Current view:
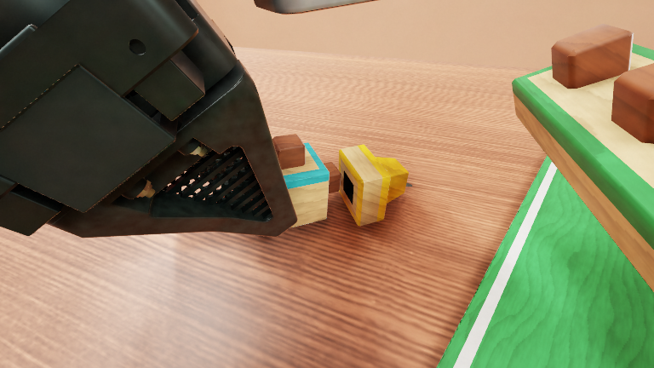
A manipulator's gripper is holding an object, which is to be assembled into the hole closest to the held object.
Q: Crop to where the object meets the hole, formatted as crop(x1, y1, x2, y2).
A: crop(260, 120, 370, 230)
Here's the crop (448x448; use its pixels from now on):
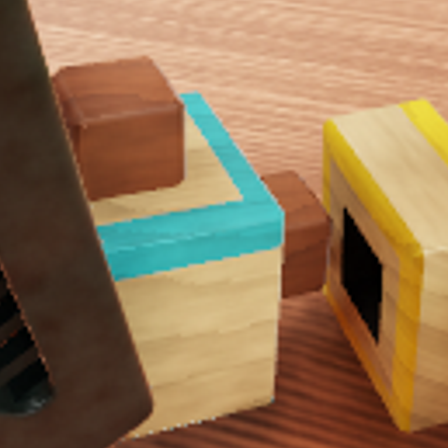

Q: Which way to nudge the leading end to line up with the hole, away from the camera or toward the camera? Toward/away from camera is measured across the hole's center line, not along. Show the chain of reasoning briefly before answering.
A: Leading end at (314, 229), hole at (360, 275)
Gap along the axis ≈ 2.9 mm
Pushed straight in, it lands at (333, 224)
Its miss has a component of 14.7 px away from the camera
Scale that way ≈ 2.19 px/mm
Offset = 14.7 / 2.19 = 6.7 mm
Answer: toward

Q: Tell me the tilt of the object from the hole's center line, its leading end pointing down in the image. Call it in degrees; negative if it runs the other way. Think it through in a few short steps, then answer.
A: Leading end at (314, 229)
20 mm back along its center line: (176, 256)
If it were straight, that would be at (174, 260)
The difference has a component of 2.6 px up in the image
At about 7.5 px/mm, that's 2.6 / 7.5 = 0.3 mm
Its tail end leans asin(0.3 / 20) = 1° that way, so its leading end points down in the image
Answer: 1

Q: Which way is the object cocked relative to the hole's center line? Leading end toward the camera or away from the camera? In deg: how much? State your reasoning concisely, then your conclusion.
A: If it were straight, the object would be seen about 74° from end-on
It's seen about 69° from end-on
Its tail end leans 74 - 69 = 5° toward the camera, so its leading end points away from the camera
Answer: 5° away

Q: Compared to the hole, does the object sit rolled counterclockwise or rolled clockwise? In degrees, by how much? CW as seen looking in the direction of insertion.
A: 1° counterclockwise
